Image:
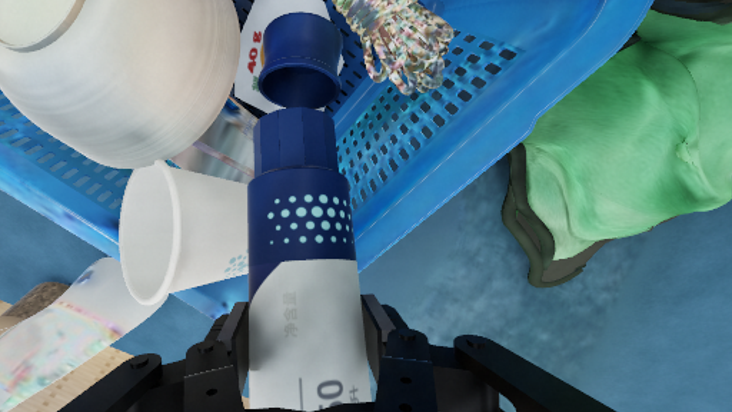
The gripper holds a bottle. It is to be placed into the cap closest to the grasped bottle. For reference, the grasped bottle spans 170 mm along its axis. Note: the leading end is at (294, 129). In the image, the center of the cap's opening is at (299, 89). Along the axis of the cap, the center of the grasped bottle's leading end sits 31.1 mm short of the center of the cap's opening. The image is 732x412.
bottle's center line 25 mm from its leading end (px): (297, 174)
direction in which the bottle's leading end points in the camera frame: [-0.06, -0.96, 0.29]
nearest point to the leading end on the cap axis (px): (295, 140)
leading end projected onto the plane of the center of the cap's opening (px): (298, 75)
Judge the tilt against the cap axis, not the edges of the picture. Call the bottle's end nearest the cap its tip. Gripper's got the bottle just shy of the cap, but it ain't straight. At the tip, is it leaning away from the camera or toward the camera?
Away
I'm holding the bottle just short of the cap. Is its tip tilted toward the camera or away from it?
Away from the camera.
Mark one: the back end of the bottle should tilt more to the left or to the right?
left
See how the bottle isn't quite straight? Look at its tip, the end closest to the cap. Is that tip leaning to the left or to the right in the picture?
Left
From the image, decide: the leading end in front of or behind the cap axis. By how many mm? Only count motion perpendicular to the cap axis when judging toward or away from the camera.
13.7 mm in front
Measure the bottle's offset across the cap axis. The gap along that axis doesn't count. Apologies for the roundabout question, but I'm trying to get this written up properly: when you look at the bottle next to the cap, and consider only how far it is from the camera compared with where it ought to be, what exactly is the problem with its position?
It's too close to the camera
